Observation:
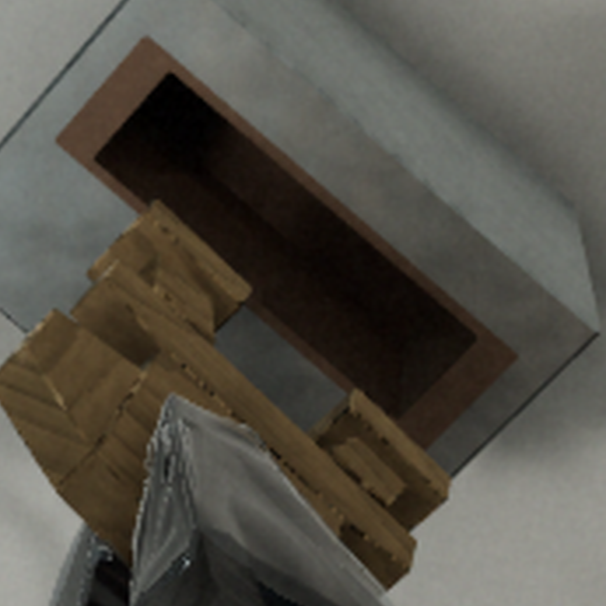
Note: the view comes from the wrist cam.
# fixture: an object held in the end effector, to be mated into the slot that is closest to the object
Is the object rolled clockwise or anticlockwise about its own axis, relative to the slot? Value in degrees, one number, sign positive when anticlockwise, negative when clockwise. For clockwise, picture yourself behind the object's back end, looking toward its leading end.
-2
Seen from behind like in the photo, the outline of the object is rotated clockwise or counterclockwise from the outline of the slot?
clockwise
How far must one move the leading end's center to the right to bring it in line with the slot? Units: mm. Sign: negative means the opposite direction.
-2.4
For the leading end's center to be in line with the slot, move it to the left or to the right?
left
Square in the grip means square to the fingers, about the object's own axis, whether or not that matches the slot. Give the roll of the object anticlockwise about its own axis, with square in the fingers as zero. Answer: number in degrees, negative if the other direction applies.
-1
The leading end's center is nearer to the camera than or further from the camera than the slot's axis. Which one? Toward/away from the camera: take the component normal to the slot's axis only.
further
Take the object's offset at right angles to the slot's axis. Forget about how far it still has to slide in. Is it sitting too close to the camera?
No
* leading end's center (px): x=273, y=367
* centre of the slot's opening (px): x=284, y=247
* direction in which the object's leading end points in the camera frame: [0.24, -0.23, 0.94]
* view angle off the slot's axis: 20°
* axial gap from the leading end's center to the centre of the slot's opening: 17.7 mm
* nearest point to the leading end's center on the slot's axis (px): x=269, y=300
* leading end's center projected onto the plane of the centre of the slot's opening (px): x=287, y=309
